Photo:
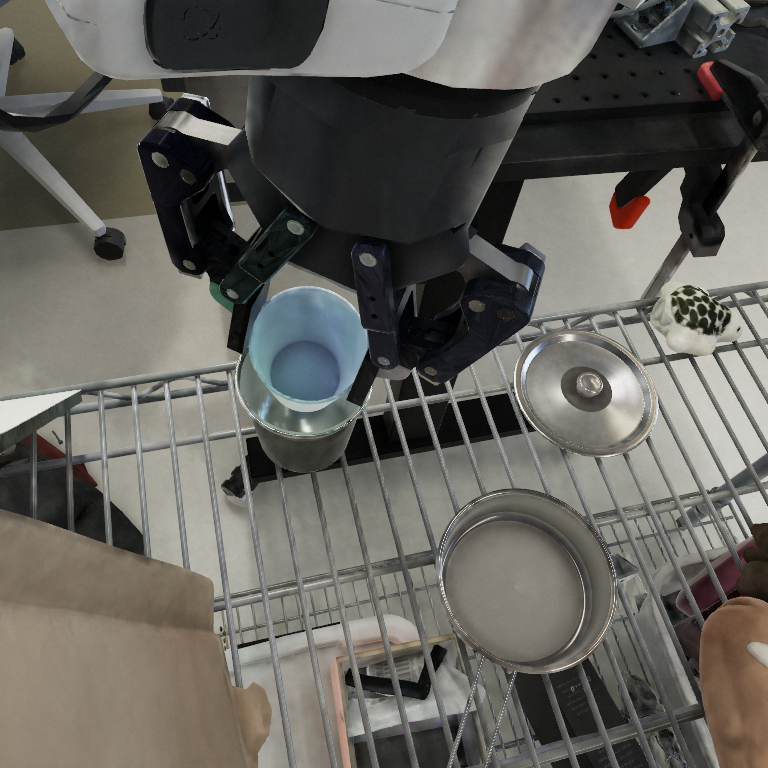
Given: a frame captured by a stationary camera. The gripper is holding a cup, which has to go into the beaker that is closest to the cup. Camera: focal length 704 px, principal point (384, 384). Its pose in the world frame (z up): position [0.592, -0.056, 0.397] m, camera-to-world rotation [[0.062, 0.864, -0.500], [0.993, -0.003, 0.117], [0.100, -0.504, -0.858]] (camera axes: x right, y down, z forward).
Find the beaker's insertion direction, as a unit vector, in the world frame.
[0.00, 0.00, -1.00]

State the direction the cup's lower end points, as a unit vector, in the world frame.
[-0.31, -0.03, -0.95]

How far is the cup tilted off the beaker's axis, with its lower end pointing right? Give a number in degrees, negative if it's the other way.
-2

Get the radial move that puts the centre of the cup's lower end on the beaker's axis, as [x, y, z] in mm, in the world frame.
[-4.9, -0.2, 0.0]

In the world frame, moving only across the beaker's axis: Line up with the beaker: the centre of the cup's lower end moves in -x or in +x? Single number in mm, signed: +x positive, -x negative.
-4.9

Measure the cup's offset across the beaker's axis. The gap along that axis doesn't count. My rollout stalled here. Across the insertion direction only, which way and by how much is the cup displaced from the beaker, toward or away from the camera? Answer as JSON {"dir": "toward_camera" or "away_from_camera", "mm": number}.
{"dir": "toward_camera", "mm": 4.9}

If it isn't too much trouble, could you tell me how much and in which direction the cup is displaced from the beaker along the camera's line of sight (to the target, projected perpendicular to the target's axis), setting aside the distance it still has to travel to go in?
4.9 mm toward the camera

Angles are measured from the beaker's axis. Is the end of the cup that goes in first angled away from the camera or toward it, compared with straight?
away

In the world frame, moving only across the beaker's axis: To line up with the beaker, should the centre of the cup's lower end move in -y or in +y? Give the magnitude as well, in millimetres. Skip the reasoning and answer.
0.2 mm -y
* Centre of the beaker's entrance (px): (304, 374)
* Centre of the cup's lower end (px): (305, 375)
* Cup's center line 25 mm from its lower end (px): (307, 363)
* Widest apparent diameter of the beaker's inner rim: 133 px
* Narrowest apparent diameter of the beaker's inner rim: 114 px
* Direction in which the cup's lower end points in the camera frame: [-0.14, 0.21, 0.97]
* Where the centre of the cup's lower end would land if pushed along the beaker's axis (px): (305, 382)
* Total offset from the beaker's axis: 4.9 mm
